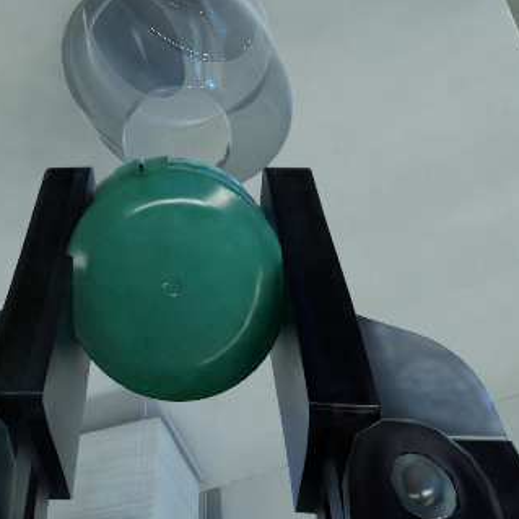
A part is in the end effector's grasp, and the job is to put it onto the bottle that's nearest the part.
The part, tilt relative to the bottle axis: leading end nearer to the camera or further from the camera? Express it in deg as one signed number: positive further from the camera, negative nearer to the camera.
28
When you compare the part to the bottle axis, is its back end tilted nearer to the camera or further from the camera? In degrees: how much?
28° nearer
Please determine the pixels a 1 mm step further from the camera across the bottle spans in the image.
4.0
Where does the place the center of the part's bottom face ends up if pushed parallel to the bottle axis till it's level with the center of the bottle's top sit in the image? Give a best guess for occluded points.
(177, 133)
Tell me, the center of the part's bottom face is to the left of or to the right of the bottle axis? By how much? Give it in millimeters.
0.2 mm right
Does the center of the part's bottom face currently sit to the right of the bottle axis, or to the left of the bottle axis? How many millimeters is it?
0.2 mm right
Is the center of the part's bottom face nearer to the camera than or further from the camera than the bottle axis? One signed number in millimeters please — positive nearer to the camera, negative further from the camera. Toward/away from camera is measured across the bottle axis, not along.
-0.1
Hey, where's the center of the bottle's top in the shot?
(176, 133)
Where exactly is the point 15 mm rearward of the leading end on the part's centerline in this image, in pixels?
(174, 273)
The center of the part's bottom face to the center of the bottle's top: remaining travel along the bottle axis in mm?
38.8 mm
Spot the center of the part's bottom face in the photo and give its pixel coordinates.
(176, 250)
